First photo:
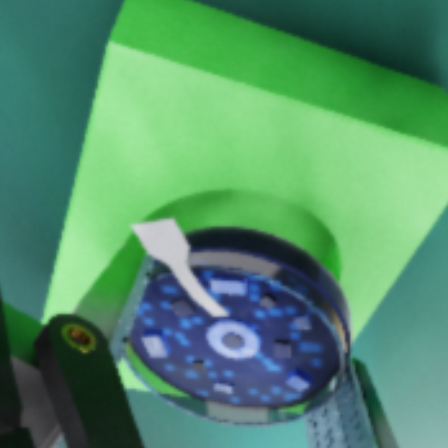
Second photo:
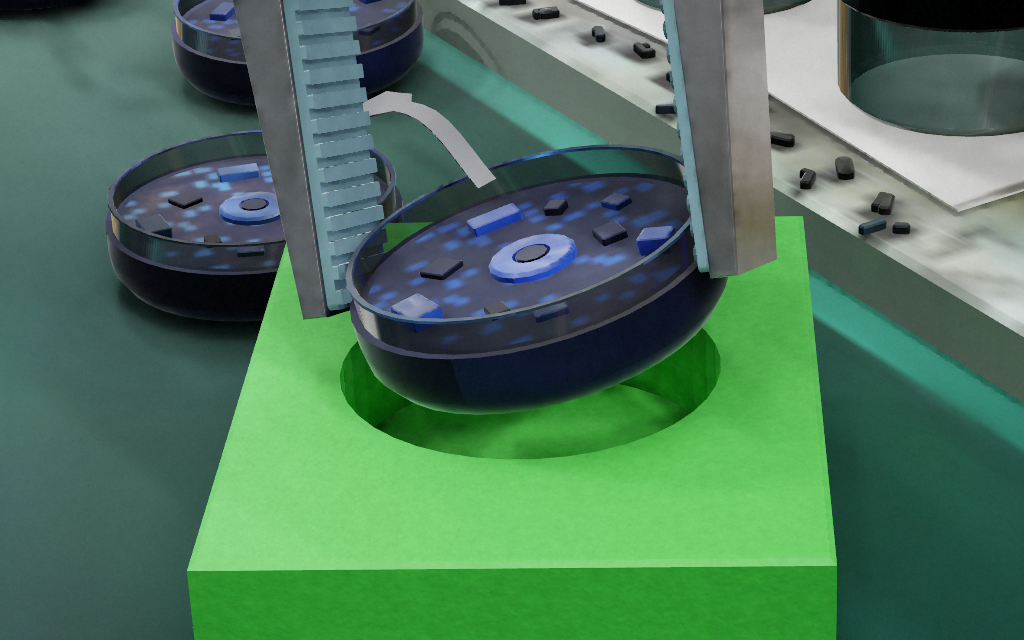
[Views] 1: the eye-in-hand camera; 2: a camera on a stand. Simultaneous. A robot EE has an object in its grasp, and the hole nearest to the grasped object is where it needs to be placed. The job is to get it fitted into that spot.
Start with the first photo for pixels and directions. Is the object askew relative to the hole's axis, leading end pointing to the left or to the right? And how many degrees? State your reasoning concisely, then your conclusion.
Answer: Leading end at (245, 301)
30 mm back along its center line: (220, 384)
If it were straight, that would be at (244, 389)
The difference has a component of 24.5 px to the left
At about 3.85 px/mm, that's 24.5 / 3.85 = 6.4 mm
Its tail end leans asin(6.4 / 30) = 12° that way, so its leading end points to the right
Answer: right, 12°
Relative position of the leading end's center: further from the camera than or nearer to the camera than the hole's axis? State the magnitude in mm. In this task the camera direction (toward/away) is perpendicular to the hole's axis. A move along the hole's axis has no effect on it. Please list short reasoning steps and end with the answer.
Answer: The first photo: leading end at (245, 301), hole at (232, 274)
The second photo: leading end at (554, 331), hole at (530, 366)
Let g be the gap along the axis, d the offset away from the first photo's camera, and s the offset to the right in the first photo
s ≈ 3.7 mm
In the first photo it looks 8.1 mm out along the axis: 0.73 g + 0.69 d - 0.01 s = 8.1
In the second photo it looks 5.9 mm out along the axis: 0.89 g - 0.44 d + 0.11 s = 5.9
Solving: g = 7.9 mm, d = 3.5 mm
Answer: further, 3.5 mm
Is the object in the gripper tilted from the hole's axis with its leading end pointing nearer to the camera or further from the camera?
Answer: further
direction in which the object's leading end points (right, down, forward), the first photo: [0.12, -0.54, 0.83]
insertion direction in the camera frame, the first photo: [-0.09, -0.61, 0.79]
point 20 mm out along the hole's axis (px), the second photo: (525, 263)
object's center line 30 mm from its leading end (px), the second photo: (509, 179)
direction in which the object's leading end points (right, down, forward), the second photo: [0.26, 0.87, 0.43]
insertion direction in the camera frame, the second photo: [0.04, 0.90, 0.44]
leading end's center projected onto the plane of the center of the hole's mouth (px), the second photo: (555, 371)
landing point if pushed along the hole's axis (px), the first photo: (245, 282)
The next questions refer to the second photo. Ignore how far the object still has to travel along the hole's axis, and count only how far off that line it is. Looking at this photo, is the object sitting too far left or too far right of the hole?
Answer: It's sitting too far right.
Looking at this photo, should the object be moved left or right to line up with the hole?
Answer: It should be moved left.
